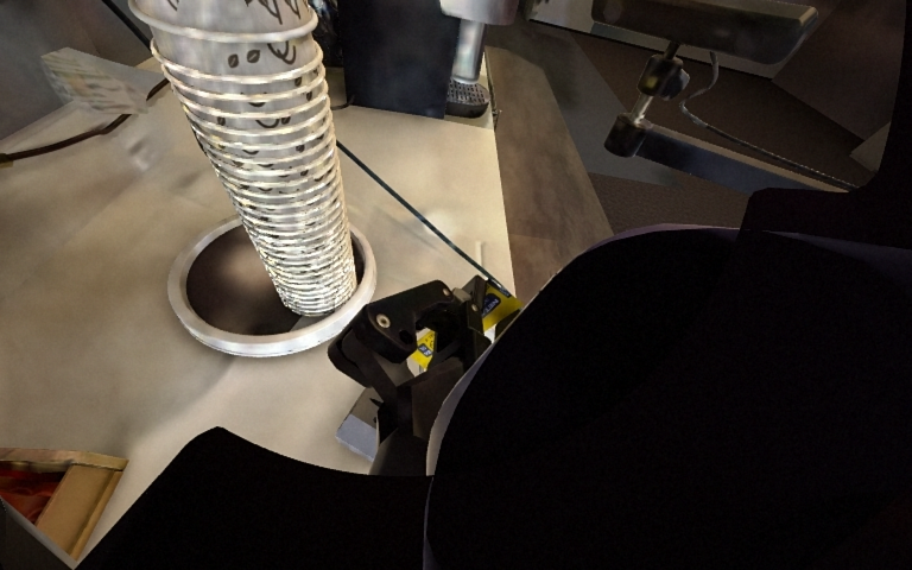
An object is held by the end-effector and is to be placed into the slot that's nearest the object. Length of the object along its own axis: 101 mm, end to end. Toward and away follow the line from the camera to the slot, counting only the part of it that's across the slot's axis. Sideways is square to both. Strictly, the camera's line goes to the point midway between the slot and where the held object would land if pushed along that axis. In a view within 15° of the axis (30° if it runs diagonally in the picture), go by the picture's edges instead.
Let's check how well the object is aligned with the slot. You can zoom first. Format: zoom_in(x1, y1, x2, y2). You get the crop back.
zoom_in(320, 210, 570, 460)
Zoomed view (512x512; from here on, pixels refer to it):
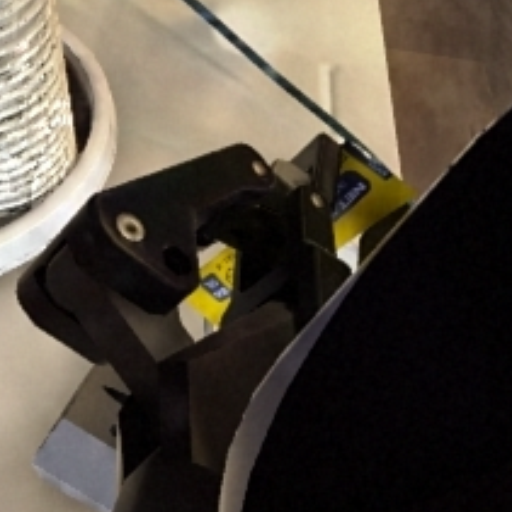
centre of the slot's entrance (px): [130, 403]
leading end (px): [200, 313]
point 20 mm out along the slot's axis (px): [150, 378]
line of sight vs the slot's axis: 39 degrees
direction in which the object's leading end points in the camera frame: [-0.65, 0.59, 0.48]
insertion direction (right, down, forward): [-0.54, 0.71, 0.45]
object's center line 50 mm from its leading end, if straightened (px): [268, 229]
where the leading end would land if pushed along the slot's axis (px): [127, 405]

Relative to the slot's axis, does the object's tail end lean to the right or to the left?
right

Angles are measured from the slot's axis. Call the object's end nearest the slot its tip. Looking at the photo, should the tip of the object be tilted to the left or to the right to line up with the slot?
To the right.

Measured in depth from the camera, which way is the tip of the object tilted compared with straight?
Away from the camera

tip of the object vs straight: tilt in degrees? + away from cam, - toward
+2°
